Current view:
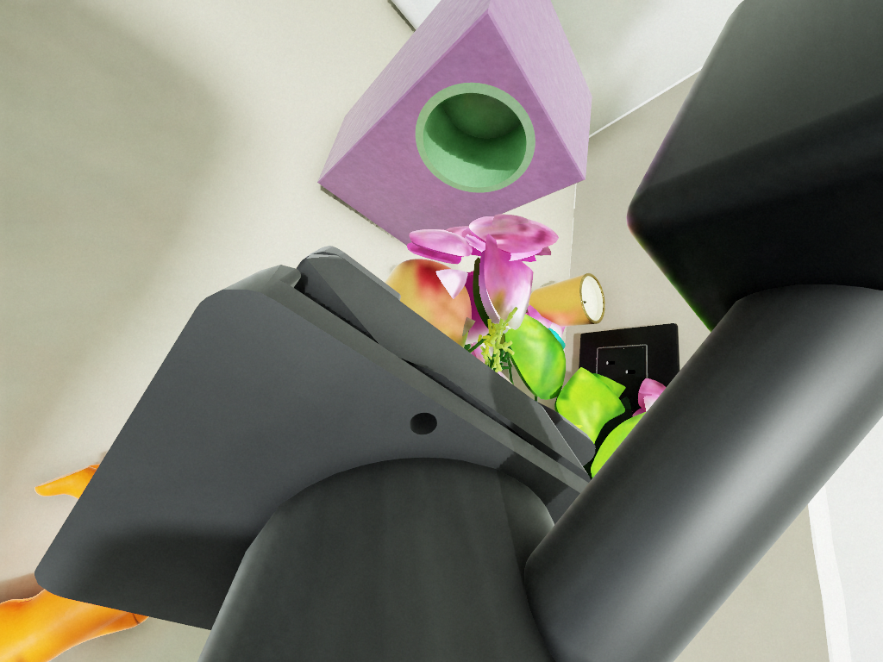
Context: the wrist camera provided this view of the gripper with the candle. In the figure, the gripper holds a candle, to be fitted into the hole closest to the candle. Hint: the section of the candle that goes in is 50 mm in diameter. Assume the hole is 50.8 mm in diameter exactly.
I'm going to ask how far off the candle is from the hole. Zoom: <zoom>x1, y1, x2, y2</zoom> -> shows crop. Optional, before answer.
<zoom>250, 40, 640, 430</zoom>
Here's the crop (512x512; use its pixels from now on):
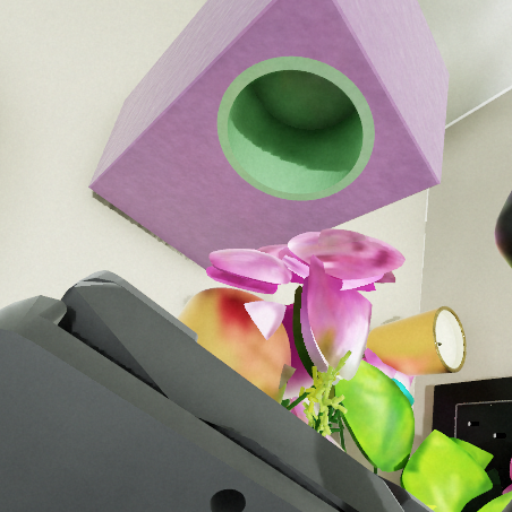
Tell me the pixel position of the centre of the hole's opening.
[293, 141]
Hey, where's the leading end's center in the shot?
[241, 330]
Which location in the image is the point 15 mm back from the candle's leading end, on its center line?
[227, 358]
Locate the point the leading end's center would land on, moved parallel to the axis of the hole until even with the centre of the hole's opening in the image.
[272, 198]
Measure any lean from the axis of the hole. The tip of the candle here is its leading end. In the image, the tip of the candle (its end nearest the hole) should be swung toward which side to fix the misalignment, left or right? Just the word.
left
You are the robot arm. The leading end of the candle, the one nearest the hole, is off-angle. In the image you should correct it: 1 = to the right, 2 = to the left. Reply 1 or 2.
2
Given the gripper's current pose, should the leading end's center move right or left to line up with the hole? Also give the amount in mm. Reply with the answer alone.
right, 2.9 mm
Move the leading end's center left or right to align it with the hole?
right
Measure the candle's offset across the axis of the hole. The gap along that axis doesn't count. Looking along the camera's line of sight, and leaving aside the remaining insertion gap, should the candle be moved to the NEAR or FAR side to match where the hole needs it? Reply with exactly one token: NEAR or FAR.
NEAR
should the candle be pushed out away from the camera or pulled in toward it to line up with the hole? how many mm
pulled in toward the camera, 30.7 mm
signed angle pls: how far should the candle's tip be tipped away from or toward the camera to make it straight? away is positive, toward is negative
-14°
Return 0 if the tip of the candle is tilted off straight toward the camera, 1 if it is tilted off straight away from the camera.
1
